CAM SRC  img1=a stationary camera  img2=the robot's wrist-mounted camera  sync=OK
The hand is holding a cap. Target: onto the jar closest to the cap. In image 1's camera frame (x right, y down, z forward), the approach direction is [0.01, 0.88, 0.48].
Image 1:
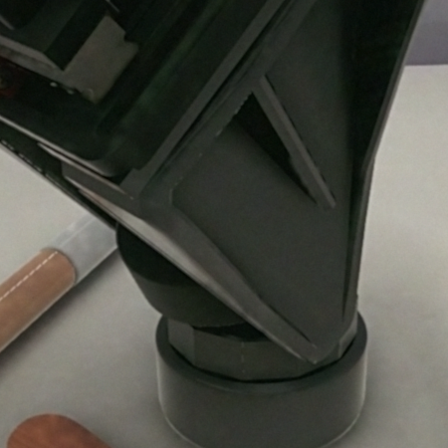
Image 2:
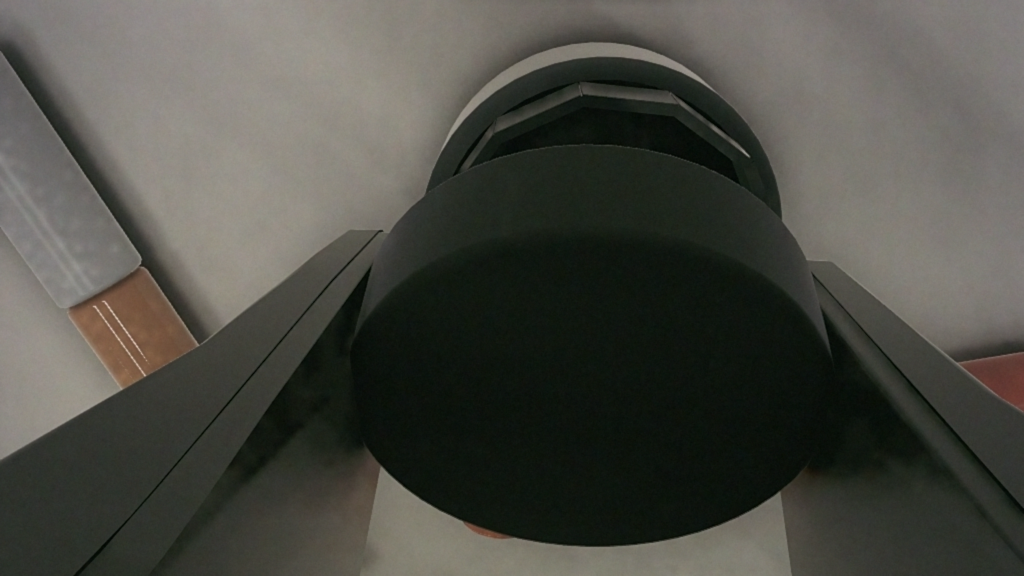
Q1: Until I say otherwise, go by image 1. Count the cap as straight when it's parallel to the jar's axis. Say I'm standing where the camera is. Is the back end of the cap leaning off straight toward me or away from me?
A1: Toward
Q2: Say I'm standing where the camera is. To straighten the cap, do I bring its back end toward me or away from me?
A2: Away
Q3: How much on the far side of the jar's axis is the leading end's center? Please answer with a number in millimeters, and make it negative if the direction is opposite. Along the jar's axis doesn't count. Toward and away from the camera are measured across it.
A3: 0.7
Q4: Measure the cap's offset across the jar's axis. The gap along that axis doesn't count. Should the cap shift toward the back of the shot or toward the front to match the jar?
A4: Toward the front
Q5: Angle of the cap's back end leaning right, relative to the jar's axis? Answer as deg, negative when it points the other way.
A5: -19
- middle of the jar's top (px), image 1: [260, 287]
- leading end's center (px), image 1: [244, 240]
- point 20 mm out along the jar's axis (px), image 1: [260, 204]
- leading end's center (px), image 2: [586, 324]
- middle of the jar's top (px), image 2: [606, 271]
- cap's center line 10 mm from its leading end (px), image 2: [585, 396]
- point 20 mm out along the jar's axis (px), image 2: [620, 339]
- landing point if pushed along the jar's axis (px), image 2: [581, 288]
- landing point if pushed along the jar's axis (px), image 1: [244, 285]
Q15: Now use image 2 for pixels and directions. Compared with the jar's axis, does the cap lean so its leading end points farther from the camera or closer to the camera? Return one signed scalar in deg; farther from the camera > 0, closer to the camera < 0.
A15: -22
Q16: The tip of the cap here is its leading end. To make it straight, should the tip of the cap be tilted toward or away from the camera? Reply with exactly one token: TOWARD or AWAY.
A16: AWAY
